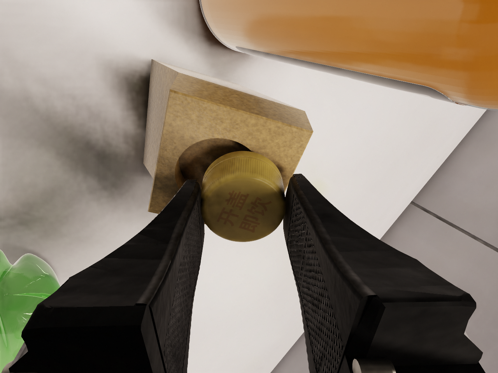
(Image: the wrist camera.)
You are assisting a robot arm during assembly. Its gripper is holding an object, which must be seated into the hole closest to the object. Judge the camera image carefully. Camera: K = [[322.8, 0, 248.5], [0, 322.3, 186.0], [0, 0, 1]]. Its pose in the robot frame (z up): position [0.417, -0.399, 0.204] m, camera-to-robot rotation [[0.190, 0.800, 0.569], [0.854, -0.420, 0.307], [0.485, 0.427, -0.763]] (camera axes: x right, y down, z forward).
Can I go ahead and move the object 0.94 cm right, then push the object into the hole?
No. That move goes the wrong way. Swing the object's rear end 2° farther from the camera, pivoting on its leading end. Move the object 0.94 cm left. Then push it straight in.
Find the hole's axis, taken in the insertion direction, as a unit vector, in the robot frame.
[0.00, 0.48, -0.88]
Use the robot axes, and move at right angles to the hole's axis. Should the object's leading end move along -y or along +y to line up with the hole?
-y
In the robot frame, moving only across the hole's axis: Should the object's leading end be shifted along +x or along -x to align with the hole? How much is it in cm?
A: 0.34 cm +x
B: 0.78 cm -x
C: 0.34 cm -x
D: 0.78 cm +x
C
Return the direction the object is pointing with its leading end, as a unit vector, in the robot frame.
[0.03, 0.46, -0.89]
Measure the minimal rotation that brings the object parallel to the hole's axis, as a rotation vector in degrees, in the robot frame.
[1, 2, 1]
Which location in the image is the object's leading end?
[242, 186]
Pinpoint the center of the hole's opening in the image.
[219, 177]
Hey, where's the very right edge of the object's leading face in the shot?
[282, 188]
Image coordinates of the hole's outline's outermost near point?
[220, 138]
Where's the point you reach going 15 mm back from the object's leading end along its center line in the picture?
[243, 209]
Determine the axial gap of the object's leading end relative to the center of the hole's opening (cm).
0.38 cm
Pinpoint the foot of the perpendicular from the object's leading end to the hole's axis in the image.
[218, 182]
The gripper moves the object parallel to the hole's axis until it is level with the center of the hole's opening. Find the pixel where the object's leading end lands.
[242, 180]
